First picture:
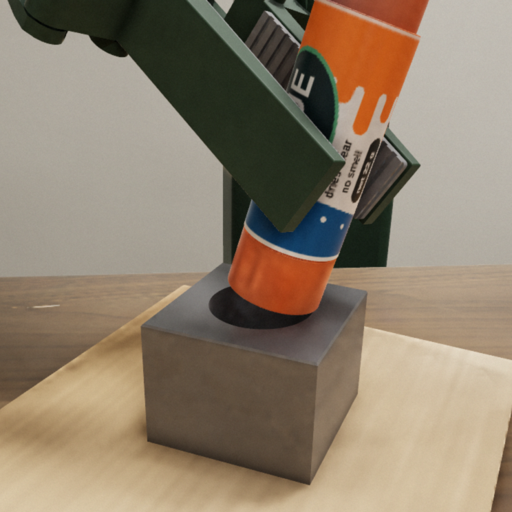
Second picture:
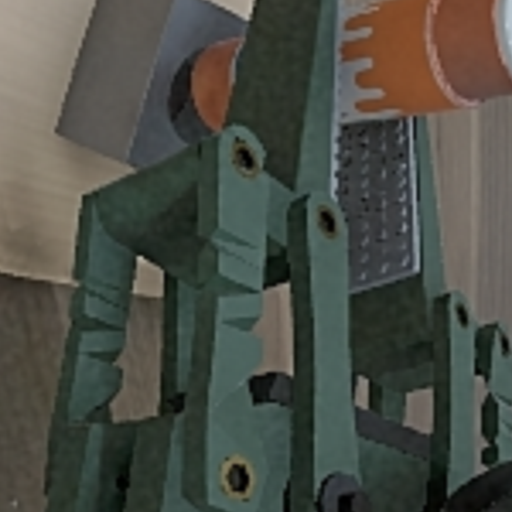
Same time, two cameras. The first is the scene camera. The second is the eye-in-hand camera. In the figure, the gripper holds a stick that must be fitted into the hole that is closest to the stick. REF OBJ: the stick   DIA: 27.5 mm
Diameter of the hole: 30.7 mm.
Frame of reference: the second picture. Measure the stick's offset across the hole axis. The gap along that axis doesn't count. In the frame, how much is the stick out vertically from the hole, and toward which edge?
3.8 mm, toward the top edge
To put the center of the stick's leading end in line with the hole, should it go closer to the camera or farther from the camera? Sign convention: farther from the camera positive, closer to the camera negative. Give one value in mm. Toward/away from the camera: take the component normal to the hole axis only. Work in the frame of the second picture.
-1.2
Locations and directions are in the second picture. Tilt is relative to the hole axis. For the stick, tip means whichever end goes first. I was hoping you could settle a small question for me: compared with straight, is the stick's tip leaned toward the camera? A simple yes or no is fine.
No
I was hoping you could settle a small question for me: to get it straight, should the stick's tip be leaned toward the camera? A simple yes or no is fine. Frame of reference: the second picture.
Yes
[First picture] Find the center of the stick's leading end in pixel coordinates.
(273, 290)
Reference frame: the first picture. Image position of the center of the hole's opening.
(262, 304)
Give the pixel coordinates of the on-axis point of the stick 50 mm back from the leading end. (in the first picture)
(331, 125)
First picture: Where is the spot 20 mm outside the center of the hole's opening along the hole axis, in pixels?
(263, 240)
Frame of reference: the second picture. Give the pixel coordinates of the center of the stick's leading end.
(228, 88)
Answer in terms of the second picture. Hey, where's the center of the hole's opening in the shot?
(210, 98)
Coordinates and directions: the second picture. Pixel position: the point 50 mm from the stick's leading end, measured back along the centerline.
(365, 64)
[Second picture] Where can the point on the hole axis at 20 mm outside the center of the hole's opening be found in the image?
(258, 110)
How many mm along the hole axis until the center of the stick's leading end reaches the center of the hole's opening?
5.5 mm
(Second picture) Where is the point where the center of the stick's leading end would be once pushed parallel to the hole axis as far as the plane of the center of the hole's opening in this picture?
(216, 85)
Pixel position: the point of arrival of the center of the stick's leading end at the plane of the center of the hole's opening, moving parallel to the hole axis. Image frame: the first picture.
(273, 307)
